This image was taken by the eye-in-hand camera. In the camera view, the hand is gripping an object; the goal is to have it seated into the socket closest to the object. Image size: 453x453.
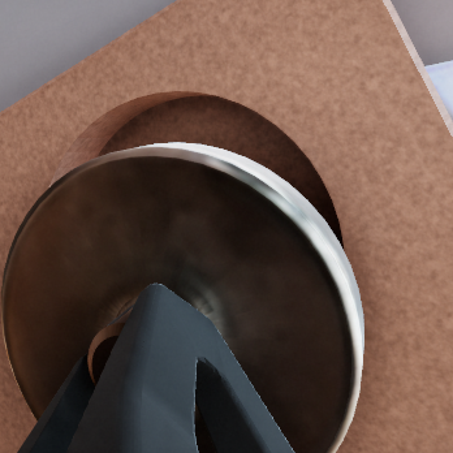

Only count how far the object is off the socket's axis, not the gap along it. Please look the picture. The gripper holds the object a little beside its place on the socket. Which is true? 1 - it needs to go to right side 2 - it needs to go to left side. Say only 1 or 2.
2

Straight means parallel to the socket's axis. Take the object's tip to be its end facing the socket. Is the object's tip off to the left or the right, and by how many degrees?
The left, 3°

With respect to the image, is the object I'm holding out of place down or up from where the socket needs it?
down

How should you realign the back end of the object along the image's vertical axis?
Tilt it up

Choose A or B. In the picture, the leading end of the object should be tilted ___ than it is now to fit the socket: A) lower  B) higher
A
